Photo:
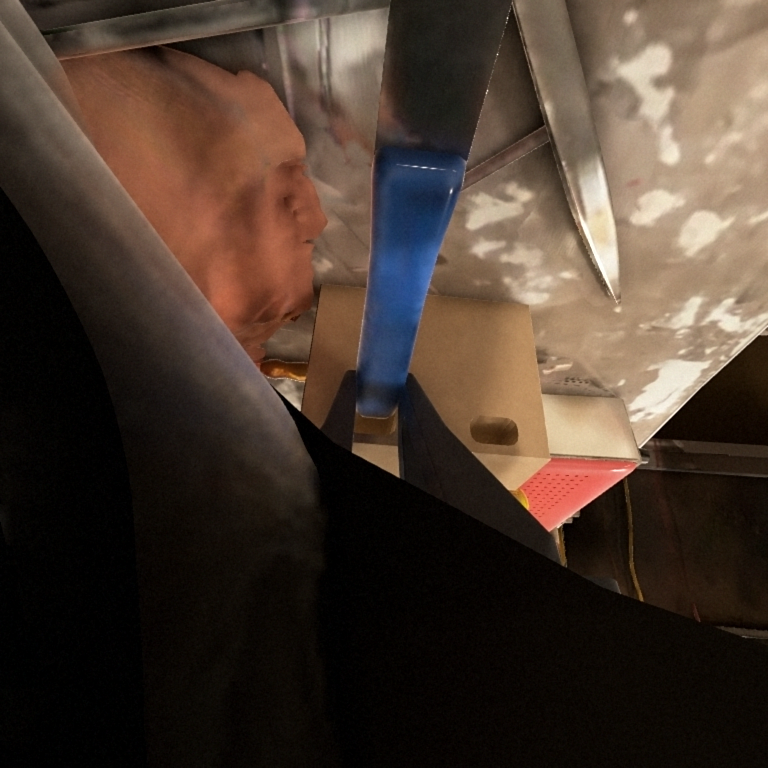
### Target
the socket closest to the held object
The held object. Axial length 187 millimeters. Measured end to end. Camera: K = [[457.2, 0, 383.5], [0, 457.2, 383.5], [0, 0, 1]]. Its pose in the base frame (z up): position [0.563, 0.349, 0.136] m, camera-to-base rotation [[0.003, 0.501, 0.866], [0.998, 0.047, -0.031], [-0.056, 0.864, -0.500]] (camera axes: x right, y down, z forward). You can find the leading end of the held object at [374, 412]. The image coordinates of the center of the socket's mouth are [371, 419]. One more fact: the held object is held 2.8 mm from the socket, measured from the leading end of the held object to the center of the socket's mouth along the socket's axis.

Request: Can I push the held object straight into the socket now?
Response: No. Shift the held object 1.9 mm closer to the camera. Then push it straight in.

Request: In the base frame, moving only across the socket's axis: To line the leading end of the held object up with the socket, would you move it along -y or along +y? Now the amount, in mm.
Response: 0.6 mm -y

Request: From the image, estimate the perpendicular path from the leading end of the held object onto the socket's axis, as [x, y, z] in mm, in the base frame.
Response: [-0.1, -0.6, 1.8]

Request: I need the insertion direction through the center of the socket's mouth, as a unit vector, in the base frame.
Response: [1.00, -0.10, 0.00]

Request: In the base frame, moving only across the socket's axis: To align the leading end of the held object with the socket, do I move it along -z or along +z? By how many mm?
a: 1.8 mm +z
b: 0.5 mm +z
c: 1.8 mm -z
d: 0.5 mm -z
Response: a

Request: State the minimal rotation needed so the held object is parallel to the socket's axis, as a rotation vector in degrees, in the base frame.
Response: [0, 0, 1]
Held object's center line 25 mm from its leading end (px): [380, 377]
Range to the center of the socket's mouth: 16.9 cm
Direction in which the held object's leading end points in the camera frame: [-0.10, 0.49, 0.86]
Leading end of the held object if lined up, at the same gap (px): [372, 416]
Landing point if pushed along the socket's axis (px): [373, 415]
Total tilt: 0.7°
